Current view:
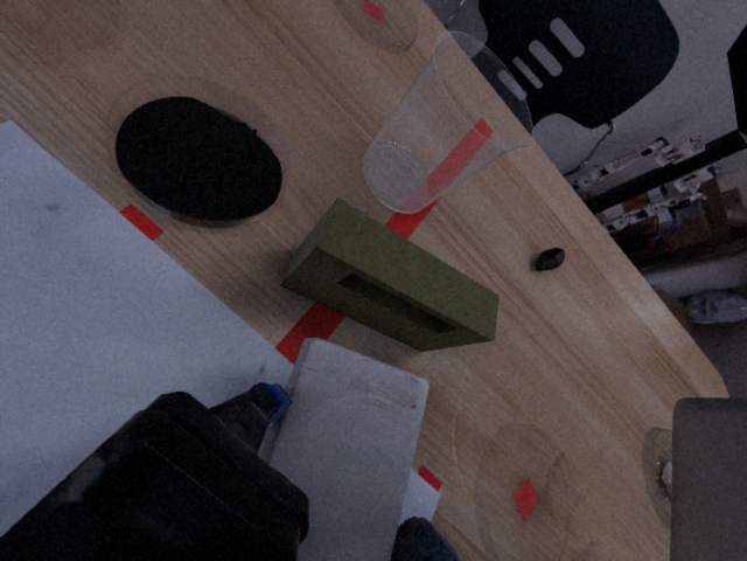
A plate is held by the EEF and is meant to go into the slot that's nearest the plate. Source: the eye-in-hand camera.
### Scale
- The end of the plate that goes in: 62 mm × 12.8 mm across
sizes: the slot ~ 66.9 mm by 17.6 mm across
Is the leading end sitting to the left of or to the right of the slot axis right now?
Left
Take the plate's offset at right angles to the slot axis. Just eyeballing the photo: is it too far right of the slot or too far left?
It's too far left.
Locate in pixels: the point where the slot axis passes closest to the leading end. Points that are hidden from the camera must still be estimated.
(384, 366)
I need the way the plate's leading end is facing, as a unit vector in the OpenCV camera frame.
[0.29, -0.89, 0.35]
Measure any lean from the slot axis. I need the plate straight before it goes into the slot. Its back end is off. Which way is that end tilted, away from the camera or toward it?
Away from the camera.
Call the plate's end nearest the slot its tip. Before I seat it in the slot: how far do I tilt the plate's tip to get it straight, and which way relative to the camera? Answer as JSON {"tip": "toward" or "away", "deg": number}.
{"tip": "away", "deg": 6}
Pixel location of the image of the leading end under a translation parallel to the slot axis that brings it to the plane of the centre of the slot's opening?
(388, 297)
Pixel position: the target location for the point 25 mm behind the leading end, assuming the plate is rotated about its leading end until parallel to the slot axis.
(355, 415)
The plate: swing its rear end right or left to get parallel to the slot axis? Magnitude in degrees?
Right, 1°
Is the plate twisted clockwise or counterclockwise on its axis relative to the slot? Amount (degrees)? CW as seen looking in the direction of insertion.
0°
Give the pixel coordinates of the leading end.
(371, 358)
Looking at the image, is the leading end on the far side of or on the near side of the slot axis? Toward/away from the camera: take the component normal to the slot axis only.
Near side
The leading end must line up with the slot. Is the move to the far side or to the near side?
Far side
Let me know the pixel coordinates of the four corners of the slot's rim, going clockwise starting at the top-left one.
(336, 283), (351, 272), (459, 329), (437, 334)
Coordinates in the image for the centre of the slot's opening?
(399, 306)
